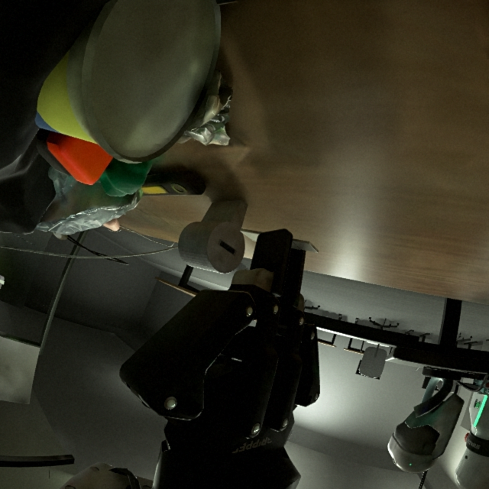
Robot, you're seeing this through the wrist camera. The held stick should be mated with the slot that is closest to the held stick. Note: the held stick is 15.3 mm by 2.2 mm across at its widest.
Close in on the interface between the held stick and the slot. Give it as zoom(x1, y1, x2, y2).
zoom(190, 130, 340, 280)
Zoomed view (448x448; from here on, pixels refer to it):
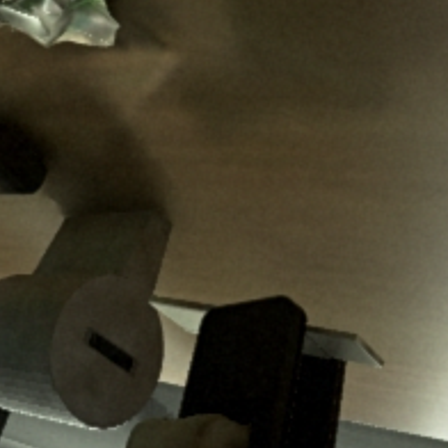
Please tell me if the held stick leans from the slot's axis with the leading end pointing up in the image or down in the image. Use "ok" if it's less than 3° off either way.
Up
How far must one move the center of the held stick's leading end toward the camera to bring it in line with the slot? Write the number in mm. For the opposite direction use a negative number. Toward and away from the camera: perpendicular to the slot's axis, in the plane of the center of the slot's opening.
-6.4
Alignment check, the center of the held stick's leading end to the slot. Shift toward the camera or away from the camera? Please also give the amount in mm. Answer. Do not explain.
Away, 6.4 mm
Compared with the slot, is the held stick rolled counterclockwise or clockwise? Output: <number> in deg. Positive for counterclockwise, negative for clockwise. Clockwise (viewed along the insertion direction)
0.7
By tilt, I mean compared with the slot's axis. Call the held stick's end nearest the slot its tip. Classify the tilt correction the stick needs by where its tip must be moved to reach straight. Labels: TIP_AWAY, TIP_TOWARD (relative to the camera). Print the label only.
TIP_TOWARD
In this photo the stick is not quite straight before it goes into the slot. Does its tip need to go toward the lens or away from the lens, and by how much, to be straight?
Toward the lens, 6.1°
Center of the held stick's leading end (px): (169, 313)
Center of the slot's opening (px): (111, 352)
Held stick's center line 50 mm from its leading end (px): (346, 347)
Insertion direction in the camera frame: [-0.73, -0.06, 0.68]
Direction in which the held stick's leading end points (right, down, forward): [-0.65, -0.16, 0.75]
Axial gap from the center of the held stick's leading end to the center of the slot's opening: 25.2 mm
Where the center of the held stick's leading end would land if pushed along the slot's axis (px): (96, 309)
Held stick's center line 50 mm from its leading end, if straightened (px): (363, 323)
